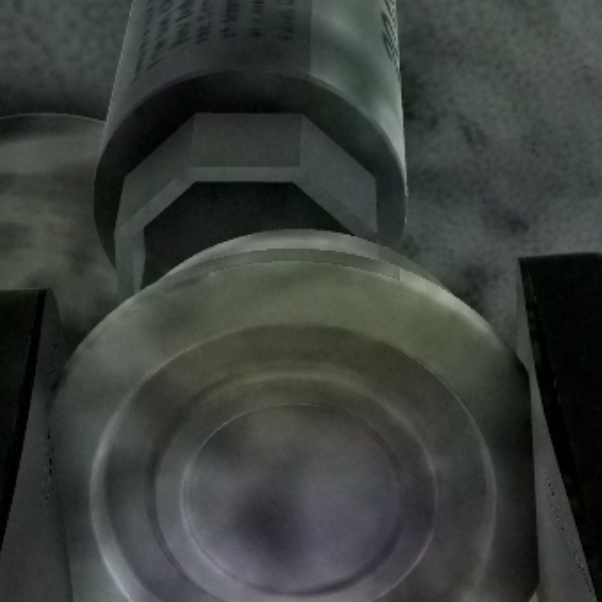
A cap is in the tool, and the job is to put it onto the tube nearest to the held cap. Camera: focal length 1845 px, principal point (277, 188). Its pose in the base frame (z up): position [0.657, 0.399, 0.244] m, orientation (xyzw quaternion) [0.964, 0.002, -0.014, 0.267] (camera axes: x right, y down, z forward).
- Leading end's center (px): (298, 409)
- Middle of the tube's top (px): (246, 278)
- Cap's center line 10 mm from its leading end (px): (295, 482)
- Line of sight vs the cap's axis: 29°
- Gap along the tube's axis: 24.5 mm
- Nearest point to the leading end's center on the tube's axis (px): (232, 464)
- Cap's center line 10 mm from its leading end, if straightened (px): (296, 500)
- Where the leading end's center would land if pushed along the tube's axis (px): (304, 227)
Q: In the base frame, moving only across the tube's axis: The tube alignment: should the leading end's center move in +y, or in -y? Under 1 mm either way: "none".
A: -y
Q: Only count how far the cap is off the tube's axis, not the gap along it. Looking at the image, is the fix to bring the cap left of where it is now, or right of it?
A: The fix is to bring it left.
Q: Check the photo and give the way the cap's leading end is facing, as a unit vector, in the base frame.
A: [0.01, -0.15, -0.99]
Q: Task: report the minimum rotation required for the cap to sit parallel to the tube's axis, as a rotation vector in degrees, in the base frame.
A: [8, 0, 0]
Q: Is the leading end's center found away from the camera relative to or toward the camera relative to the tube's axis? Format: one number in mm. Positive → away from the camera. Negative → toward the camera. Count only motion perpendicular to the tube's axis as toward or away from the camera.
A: -5.5
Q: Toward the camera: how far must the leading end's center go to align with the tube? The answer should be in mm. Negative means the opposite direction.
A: -5.5
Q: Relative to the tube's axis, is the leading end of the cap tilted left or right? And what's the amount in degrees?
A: Right, 1°
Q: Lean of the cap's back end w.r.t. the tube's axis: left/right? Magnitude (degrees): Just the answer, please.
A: Left, 1°
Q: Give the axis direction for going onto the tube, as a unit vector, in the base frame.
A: [0.00, 0.00, -1.00]
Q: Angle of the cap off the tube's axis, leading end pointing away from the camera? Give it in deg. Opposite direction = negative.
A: 8
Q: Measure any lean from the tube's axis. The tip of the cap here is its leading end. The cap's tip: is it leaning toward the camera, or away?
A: away
